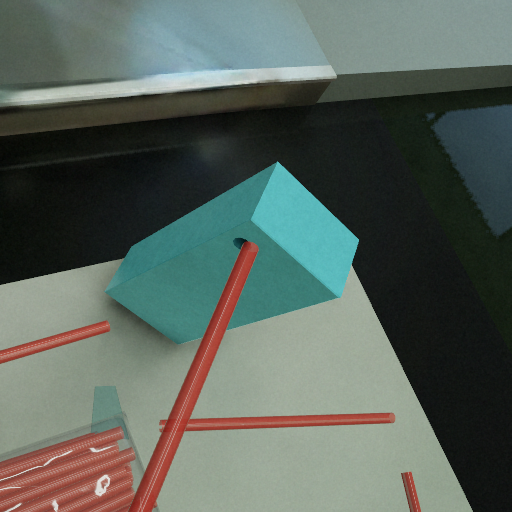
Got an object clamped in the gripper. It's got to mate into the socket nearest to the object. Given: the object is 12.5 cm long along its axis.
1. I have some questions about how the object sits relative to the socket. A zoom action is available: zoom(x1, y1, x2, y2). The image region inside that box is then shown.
zoom(190, 190, 320, 320)
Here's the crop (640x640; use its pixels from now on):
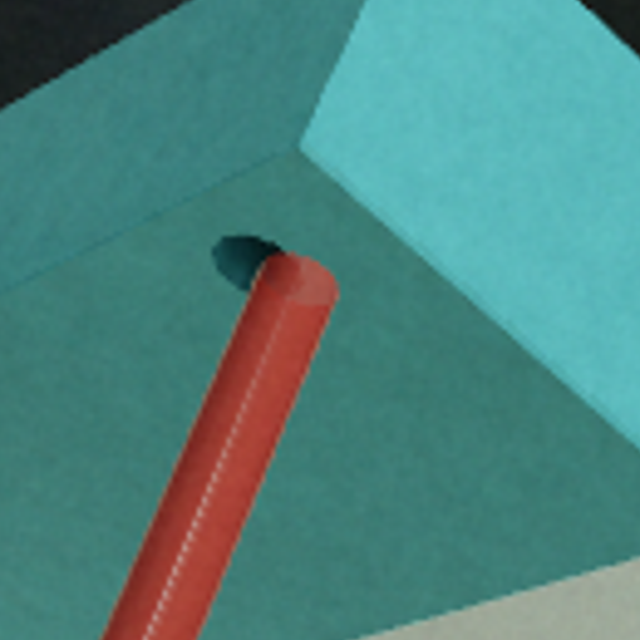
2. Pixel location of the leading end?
(299, 279)
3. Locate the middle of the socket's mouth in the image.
(257, 267)
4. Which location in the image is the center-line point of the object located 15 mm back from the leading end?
(223, 461)
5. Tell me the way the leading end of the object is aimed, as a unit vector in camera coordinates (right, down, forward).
[0.32, -0.77, 0.55]
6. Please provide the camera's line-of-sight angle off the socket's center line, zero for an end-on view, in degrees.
55.2
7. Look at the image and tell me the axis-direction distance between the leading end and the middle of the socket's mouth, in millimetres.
6.0
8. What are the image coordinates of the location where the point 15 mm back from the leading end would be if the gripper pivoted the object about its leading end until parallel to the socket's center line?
(219, 457)
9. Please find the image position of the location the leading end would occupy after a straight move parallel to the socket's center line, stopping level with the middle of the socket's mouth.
(330, 213)
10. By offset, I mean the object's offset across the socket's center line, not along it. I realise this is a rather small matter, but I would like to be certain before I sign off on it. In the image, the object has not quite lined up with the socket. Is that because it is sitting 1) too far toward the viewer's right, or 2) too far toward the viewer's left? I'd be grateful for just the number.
1
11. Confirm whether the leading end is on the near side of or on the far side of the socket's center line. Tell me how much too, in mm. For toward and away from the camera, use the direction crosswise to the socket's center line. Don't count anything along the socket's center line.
9.4 mm to the near side
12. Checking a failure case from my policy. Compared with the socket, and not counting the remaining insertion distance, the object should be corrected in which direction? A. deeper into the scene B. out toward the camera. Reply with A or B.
A
